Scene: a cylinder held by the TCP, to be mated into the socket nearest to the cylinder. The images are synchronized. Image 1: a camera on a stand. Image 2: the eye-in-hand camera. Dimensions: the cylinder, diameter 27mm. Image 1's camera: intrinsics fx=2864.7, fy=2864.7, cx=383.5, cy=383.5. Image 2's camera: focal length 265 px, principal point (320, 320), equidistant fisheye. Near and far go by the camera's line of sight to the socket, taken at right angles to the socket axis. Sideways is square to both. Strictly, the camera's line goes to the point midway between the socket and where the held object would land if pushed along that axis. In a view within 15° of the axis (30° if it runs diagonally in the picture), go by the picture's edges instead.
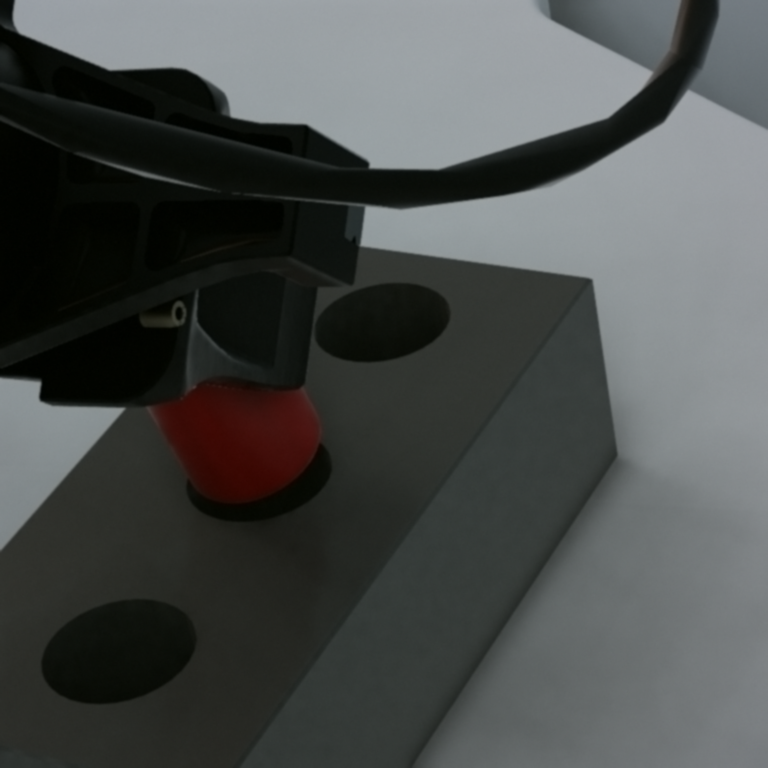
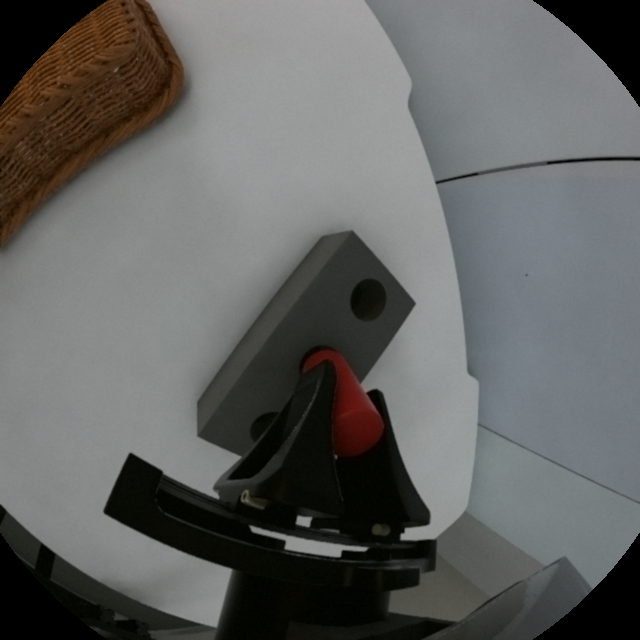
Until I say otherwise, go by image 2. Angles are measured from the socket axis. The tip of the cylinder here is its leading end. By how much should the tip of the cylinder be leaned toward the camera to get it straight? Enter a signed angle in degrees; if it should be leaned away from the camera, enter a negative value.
5.3°

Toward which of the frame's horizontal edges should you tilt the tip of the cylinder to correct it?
Toward the bottom edge

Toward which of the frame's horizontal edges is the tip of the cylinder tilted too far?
Toward the top edge
